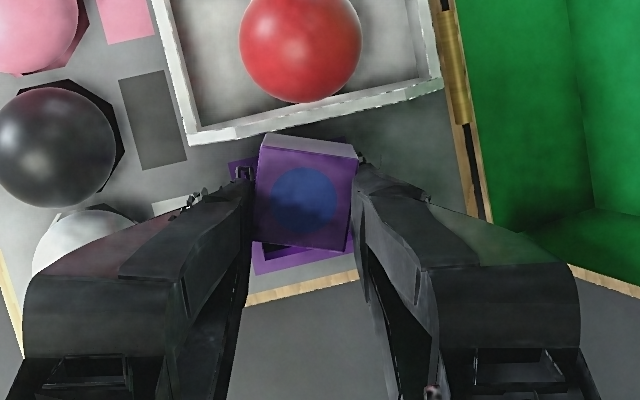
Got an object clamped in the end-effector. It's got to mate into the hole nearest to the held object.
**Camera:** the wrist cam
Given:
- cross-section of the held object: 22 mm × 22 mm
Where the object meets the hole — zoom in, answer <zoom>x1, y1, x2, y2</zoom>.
<zoom>150, 10, 460, 320</zoom>
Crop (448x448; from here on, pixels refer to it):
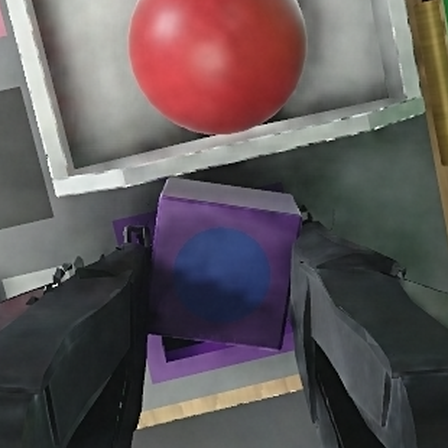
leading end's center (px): (222, 247)
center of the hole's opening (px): (216, 284)
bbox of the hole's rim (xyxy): [134, 205, 294, 362]
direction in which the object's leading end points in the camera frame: [-0.02, -0.22, 0.97]
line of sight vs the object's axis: 11.3 degrees
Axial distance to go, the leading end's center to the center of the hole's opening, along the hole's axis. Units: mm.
Can't tell exactly when looking along the axis: roughly 7 to 28 mm. A look from the side would help.
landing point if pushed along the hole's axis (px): (217, 237)
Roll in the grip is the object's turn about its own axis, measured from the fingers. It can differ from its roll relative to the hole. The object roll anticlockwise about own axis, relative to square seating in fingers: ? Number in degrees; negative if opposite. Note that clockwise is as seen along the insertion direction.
-9.7
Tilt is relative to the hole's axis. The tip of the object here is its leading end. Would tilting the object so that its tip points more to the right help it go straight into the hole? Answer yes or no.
no
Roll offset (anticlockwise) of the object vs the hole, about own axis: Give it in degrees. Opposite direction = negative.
-19.6
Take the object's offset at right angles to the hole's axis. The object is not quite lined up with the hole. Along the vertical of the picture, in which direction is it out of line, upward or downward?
Upward
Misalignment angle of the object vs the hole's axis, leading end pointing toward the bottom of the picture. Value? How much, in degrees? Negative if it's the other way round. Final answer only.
-2.2
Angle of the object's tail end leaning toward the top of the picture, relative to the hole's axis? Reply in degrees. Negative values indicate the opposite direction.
-2.2
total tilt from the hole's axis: 5.1 degrees
